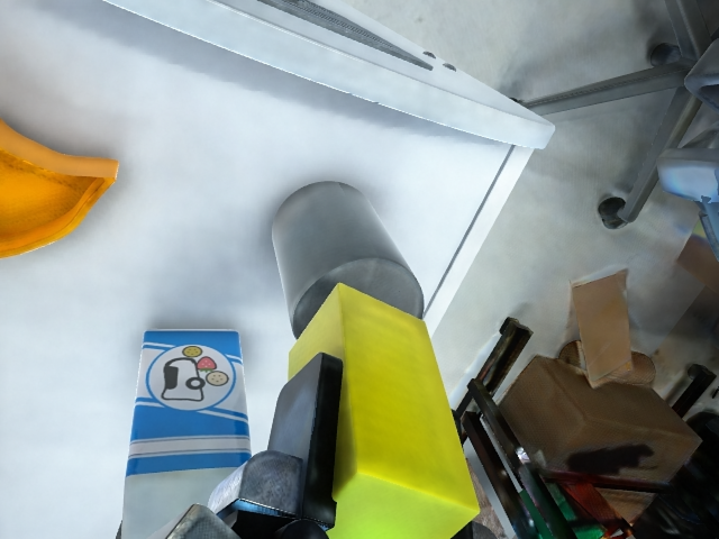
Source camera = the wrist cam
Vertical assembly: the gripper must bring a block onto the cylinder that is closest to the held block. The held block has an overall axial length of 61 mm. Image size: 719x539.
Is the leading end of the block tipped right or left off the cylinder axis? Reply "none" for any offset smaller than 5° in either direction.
right
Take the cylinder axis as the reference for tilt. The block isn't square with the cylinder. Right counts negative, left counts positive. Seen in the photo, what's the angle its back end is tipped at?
9°
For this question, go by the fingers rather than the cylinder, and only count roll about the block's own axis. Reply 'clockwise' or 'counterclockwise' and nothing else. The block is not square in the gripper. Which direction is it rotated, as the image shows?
counterclockwise
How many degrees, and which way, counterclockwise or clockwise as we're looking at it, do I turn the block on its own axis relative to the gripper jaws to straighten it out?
2 degrees clockwise
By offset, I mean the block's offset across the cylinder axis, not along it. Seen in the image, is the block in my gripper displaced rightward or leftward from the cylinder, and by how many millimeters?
Leftward, 3.3 mm
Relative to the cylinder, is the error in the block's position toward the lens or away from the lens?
Toward the lens
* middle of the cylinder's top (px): [359, 316]
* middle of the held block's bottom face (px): [356, 336]
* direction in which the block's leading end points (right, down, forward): [-0.09, -0.55, 0.83]
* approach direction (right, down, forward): [-0.24, -0.51, 0.82]
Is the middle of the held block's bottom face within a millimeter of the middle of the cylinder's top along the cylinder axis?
no
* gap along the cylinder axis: 16.4 mm
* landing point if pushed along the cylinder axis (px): [344, 304]
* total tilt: 9°
